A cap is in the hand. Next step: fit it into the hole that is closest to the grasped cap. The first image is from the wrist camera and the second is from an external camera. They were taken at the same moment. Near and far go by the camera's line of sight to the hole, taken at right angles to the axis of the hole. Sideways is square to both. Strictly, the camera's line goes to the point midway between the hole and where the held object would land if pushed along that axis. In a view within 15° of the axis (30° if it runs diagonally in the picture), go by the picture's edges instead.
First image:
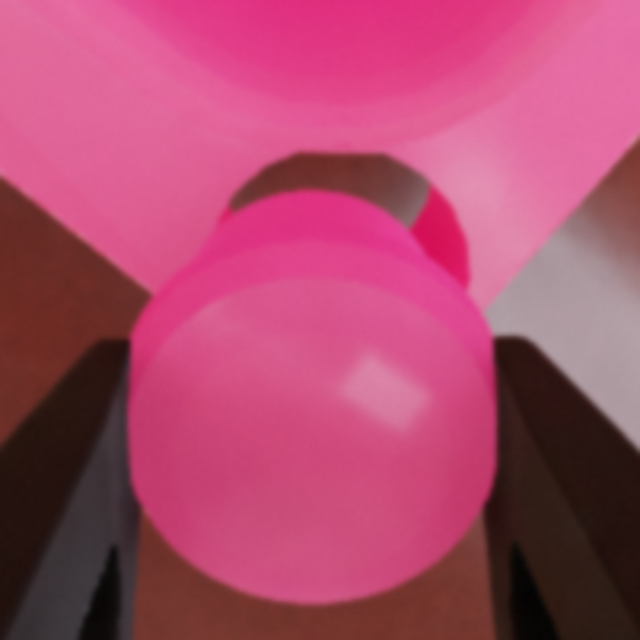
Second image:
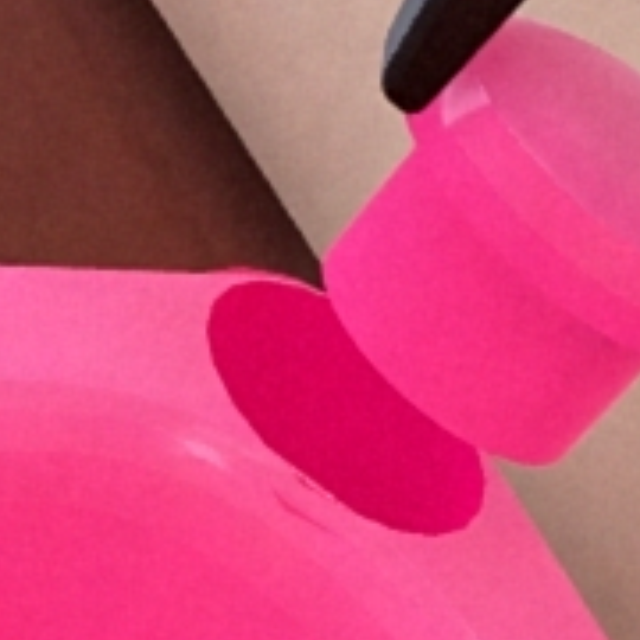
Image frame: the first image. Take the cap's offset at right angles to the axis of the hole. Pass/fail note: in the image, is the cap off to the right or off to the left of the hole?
Off to the left
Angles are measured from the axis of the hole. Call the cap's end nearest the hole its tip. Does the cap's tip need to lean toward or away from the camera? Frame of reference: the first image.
It needs to lean away from the camera.
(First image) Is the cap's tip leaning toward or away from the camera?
It's leaning toward the camera.
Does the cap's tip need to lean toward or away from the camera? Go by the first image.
It needs to lean away from the camera.
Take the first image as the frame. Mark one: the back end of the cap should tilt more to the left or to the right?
right
